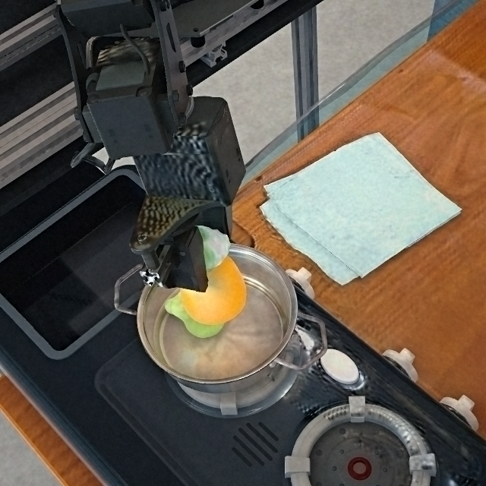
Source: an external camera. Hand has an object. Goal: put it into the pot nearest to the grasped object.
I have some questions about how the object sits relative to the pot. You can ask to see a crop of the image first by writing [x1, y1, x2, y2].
[90, 170, 380, 460]
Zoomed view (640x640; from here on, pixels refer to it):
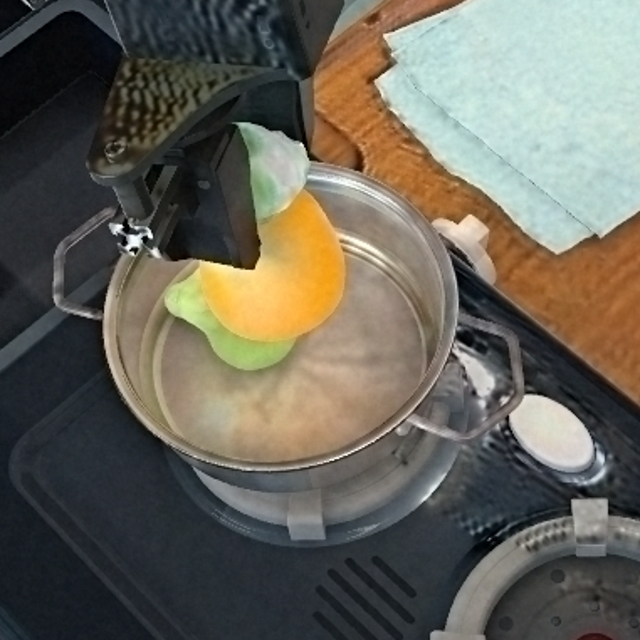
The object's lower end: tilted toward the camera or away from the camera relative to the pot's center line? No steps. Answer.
toward
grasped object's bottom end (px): [278, 291]
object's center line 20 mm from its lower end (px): [265, 243]
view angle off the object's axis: 41°
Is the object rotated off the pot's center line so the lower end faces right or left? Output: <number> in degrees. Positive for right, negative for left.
1
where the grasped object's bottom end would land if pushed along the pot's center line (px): [282, 308]
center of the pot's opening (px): [278, 307]
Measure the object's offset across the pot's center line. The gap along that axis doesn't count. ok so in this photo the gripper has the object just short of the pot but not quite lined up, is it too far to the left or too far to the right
too far to the right
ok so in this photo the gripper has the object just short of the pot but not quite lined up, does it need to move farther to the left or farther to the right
farther to the left
